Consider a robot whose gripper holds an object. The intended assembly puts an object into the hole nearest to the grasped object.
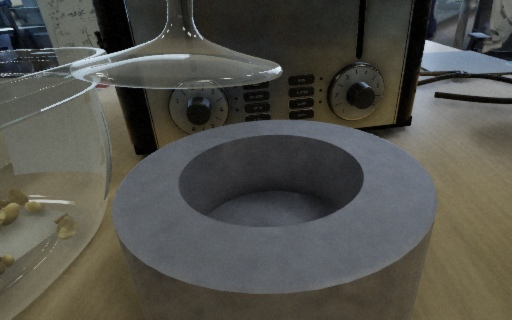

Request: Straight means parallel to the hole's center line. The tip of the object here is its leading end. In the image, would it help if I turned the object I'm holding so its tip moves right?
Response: Yes

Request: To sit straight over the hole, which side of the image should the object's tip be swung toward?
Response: Right

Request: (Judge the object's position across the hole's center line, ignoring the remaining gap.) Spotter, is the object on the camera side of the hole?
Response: No

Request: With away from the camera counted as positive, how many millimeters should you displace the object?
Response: -7.5 mm

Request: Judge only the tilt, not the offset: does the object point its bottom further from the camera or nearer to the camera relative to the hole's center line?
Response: Nearer
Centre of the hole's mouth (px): (269, 169)
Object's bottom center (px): (183, 71)
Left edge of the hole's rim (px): (178, 179)
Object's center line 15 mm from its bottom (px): (181, 31)
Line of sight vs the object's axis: 82.6°
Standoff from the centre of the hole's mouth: 45.3 mm
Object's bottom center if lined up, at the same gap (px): (264, 67)
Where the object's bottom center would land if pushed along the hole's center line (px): (199, 169)
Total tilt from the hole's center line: 6.6°
